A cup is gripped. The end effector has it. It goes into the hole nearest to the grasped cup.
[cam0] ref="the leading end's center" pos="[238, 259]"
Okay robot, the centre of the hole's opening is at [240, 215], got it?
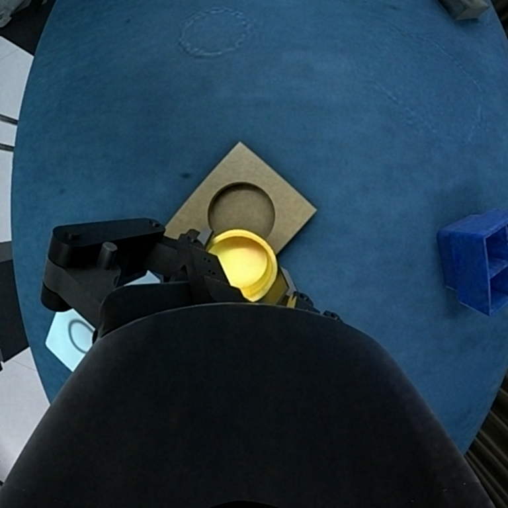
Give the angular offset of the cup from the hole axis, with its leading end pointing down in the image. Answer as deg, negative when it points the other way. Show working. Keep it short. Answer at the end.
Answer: Leading end at [238, 259]
10 mm back along its center line: [238, 265]
If it were straight, that would be at [237, 262]
The difference has a component of 2.6 px down in the image
At about 1.58 px/mm, that's 2.6 / 1.58 = 1.6 mm
Its rear end leans asin(1.6 / 10) = 9° that way, so its leading end points up in the image
=> -9
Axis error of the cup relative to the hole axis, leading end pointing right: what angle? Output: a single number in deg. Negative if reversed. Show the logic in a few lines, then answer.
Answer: Leading end at [238, 259]
10 mm back along its center line: [238, 265]
If it were straight, that would be at [237, 262]
The difference has a component of 1.0 px right
At about 1.6 px/mm, that's 1.0 / 1.6 = 0.6 mm
Its rear end leans asin(0.6 / 10) = 3° that way, so its leading end points left
=> -3
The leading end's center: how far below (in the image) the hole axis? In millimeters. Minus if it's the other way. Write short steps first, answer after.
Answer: Leading end at [238, 259], hole at [240, 215]
Gap along the axis ≈ 7.8 mm
Pushed straight in, it lands at [239, 258]
Its miss has a component of 42.6 px down in the image
Scale that way ≈ 1.46 px/mm
Offset = 42.6 / 1.46 = 29.2 mm
=> 29.2
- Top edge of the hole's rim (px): [240, 181]
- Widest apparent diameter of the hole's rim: 68 px
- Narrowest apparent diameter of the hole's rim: 67 px
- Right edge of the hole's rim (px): [275, 215]
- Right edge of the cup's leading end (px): [269, 259]
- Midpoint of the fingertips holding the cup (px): [238, 263]
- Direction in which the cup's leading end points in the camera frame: [-0.04, -0.30, 0.95]
